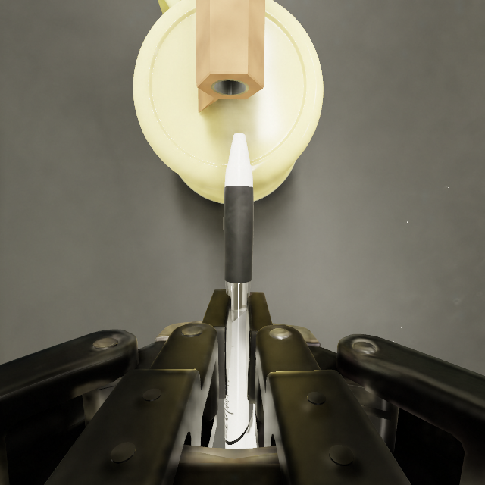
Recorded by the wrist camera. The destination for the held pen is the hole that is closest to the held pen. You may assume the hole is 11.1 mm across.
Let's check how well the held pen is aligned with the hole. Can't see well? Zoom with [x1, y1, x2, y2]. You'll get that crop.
[140, 50, 330, 240]
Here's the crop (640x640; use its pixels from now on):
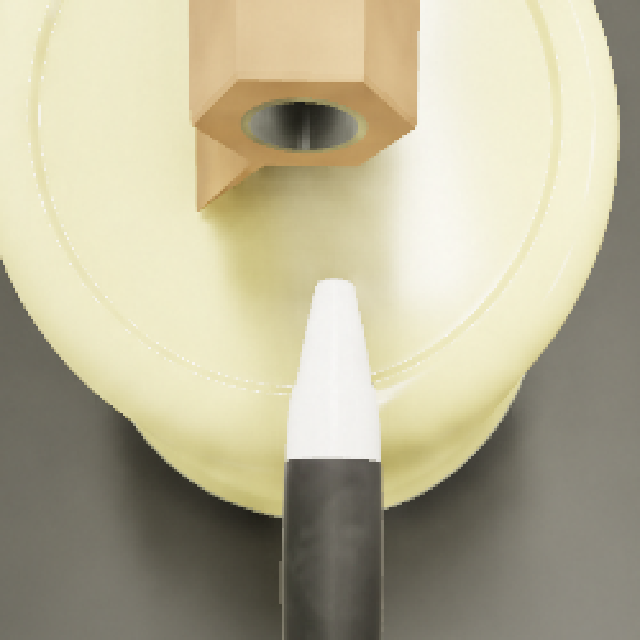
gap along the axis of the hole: 14.8 mm

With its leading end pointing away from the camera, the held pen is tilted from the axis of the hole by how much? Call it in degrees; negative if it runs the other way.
-0.3
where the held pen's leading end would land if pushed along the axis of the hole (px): (336, 137)
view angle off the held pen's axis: 75.6 deg
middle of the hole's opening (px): (304, 127)
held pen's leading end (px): (334, 283)

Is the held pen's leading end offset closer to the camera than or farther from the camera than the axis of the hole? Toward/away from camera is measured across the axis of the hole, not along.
farther

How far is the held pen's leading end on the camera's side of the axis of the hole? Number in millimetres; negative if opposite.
-2.2
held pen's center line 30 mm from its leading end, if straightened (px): (332, 566)
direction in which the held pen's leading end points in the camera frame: [0.01, -0.99, -0.12]
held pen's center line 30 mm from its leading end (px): (332, 566)
